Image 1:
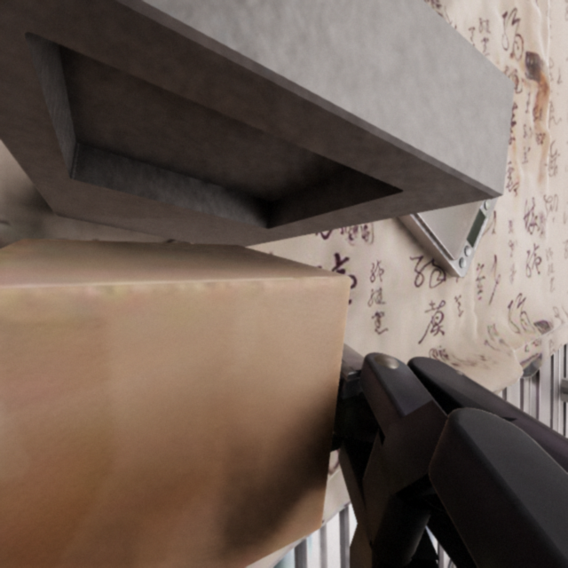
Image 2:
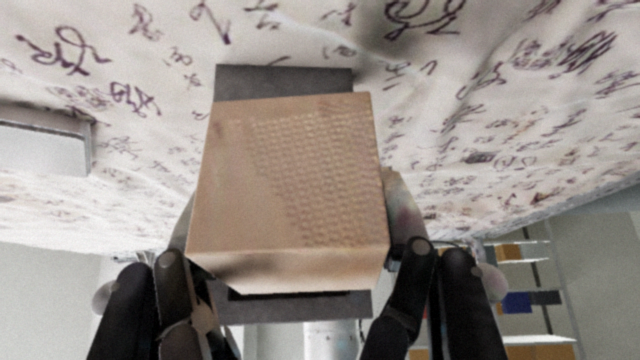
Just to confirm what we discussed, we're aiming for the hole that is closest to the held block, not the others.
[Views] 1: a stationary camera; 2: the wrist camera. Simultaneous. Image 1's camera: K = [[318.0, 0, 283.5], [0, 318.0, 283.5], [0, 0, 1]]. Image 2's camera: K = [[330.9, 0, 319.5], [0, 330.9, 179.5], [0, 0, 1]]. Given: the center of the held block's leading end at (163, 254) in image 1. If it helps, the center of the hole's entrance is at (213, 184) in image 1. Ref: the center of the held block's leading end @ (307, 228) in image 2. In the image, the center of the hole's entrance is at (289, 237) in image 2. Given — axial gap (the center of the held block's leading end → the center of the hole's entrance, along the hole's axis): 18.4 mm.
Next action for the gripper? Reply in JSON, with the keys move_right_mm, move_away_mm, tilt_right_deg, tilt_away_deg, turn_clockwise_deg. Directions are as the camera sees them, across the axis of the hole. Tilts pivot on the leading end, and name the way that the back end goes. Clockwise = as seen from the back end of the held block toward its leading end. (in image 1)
{"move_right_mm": 8.4, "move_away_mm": 0.4, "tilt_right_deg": -7, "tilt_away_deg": -12, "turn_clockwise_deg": -1}
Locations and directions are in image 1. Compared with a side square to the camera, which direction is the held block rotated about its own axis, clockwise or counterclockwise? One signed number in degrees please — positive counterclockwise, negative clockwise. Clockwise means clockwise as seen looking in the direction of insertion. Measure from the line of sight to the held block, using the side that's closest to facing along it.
-10
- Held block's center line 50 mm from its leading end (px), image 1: (163, 449)
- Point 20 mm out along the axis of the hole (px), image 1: (201, 267)
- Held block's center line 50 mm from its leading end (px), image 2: (291, 176)
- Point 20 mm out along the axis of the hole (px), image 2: (290, 230)
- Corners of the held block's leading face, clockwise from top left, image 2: (251, 178), (363, 172), (376, 289), (240, 294)
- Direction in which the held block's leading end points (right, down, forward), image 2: [0.07, 0.49, 0.87]
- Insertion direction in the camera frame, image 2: [-0.10, 0.33, 0.94]
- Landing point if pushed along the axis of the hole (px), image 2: (304, 234)
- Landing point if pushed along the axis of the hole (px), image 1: (175, 174)
